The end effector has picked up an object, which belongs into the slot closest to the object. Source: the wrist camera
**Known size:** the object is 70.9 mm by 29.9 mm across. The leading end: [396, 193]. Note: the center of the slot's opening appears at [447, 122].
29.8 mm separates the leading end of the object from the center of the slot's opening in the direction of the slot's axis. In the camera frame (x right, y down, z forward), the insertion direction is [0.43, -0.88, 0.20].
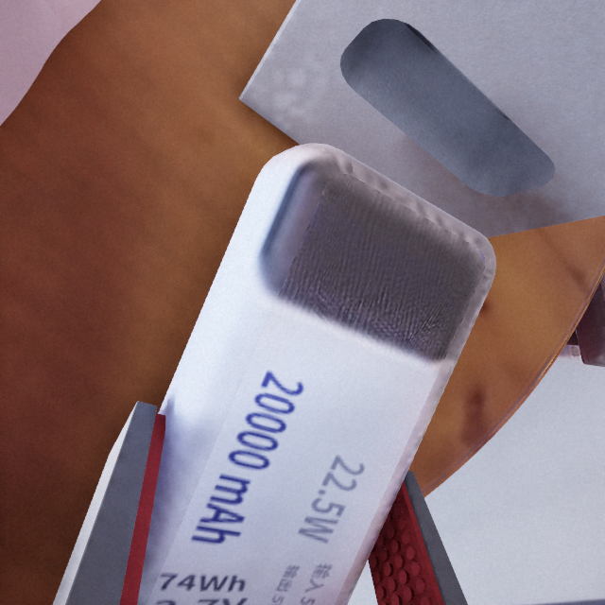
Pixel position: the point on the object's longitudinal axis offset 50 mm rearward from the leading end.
[323, 361]
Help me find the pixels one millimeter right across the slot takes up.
3.4
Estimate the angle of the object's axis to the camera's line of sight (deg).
75 degrees
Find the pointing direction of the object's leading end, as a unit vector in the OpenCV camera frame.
[0.39, -0.92, -0.05]
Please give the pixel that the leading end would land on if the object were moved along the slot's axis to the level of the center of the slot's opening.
[437, 106]
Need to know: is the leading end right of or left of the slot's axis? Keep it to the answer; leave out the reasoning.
Left
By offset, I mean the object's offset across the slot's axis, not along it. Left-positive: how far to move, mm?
-4.7 mm
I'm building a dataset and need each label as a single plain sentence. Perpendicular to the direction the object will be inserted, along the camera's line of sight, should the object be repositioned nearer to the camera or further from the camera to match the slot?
It should be repositioned further from the camera.
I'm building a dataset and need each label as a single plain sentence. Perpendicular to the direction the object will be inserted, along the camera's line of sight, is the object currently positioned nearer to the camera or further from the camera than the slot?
It is positioned nearer to the camera.
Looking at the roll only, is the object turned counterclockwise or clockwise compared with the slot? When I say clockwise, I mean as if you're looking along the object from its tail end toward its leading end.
Clockwise
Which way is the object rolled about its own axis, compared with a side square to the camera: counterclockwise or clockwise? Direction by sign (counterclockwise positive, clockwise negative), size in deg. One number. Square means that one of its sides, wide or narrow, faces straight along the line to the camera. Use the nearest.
-29
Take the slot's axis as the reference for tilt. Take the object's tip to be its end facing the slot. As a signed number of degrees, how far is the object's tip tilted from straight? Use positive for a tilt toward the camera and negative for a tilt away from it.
+14°
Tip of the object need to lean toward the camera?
No
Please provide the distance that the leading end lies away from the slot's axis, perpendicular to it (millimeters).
6.5 mm
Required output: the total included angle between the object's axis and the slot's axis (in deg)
14 degrees
